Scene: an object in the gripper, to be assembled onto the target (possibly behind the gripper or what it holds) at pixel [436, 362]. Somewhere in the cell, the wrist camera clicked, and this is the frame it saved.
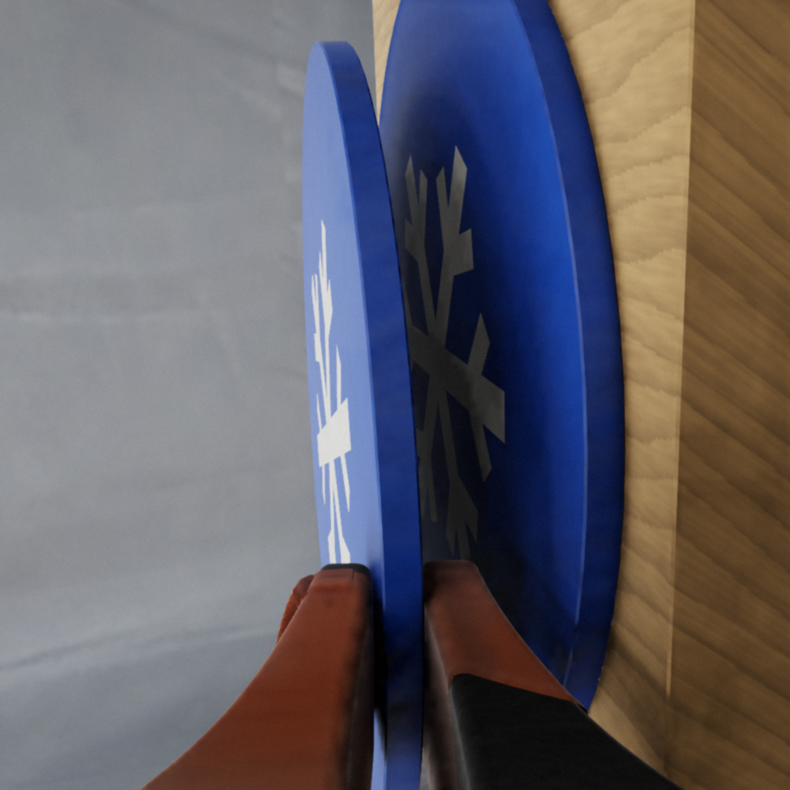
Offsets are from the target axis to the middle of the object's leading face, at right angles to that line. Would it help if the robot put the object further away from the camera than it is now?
No
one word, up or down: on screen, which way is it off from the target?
down
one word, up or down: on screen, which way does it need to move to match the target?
up
